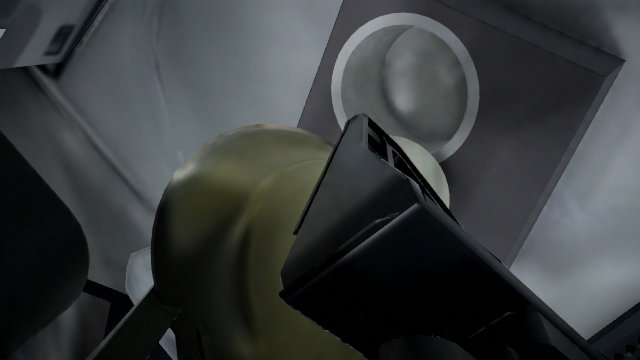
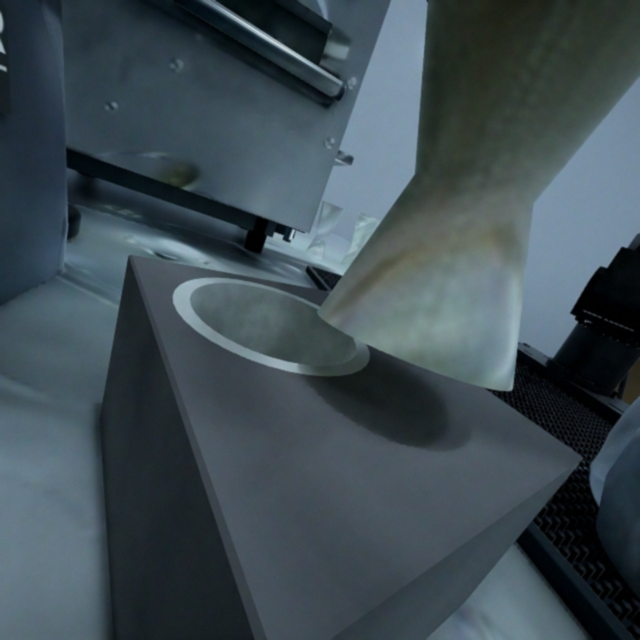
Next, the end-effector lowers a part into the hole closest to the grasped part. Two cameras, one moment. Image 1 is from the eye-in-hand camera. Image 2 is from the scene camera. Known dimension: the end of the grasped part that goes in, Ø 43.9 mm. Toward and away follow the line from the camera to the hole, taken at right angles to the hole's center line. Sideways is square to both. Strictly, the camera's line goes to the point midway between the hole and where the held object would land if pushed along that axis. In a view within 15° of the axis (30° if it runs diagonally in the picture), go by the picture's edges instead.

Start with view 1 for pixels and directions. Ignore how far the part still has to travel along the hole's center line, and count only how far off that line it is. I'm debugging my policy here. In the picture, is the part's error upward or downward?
Downward
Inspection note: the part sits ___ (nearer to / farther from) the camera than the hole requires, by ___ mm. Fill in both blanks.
Farther from, 17 mm
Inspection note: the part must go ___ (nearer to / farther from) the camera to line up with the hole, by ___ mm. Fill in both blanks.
Nearer to, 17 mm
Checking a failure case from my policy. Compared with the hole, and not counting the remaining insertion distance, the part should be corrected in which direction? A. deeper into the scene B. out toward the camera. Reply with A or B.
B
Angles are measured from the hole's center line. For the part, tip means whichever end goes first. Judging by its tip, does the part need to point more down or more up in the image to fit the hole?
up
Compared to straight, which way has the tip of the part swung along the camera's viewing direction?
Away from the camera
